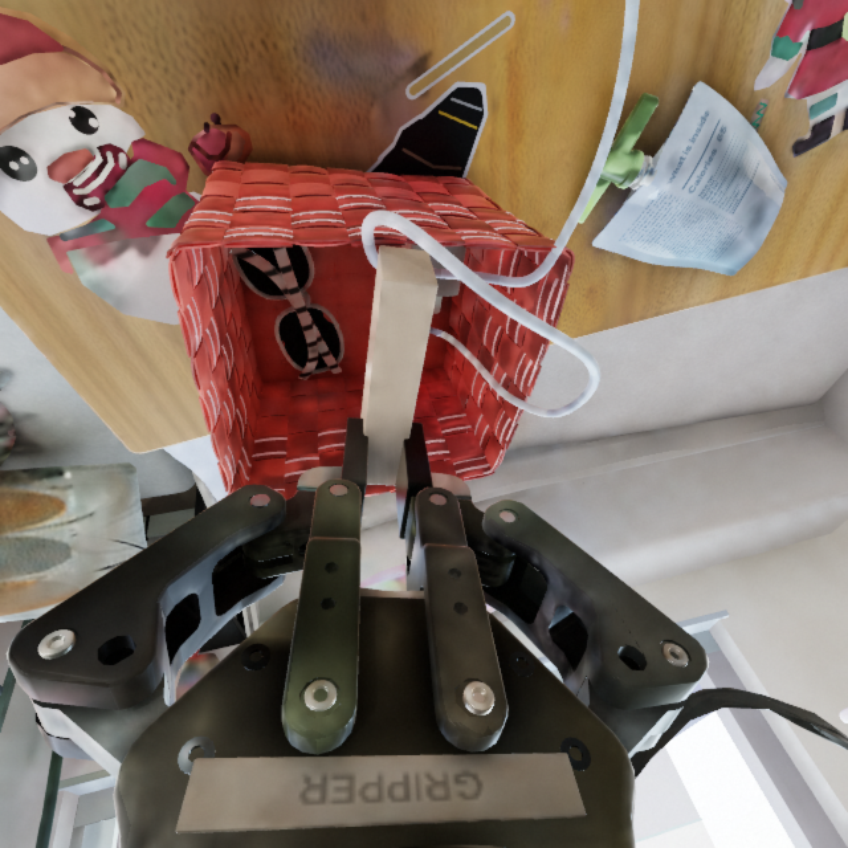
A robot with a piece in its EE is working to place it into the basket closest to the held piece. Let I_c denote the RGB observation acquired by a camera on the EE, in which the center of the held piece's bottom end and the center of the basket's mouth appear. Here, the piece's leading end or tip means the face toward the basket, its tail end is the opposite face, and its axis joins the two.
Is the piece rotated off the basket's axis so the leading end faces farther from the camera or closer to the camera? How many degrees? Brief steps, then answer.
If it were straight, the piece would be seen about 39° from end-on
It's seen about 31° from end-on
Its tail end leans 39 - 31 = 8° closer to the camera, so its leading end points farther from the camera
Answer: farther, 8°

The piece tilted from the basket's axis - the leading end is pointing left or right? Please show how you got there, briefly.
Leading end at (389, 356)
20 mm back along its center line: (392, 390)
If it were straight, that would be at (401, 395)
The difference has a component of 7.6 px left
At about 3.21 px/mm, that's 7.6 / 3.21 = 2.4 mm
Its tail end leans asin(2.4 / 20) = 7° that way, so its leading end points right
Answer: right

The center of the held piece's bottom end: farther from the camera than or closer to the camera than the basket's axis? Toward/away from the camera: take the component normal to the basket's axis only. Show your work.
Leading end at (389, 356), basket at (379, 387)
Gap along the axis ≈ 18.7 mm
Pushed straight in, it lands at (379, 325)
Its miss has a component of 59.2 px closer to the camera
Scale that way ≈ 2.04 px/mm
Offset = 59.2 / 2.04 = 29.0 mm
Answer: closer
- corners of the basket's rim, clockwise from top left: (173, 239), (565, 240), (492, 468), (236, 499)
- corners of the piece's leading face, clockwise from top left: (379, 244), (428, 250), (396, 440), (358, 438)
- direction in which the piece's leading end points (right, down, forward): [-0.10, -0.63, 0.77]
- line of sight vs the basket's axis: 42°
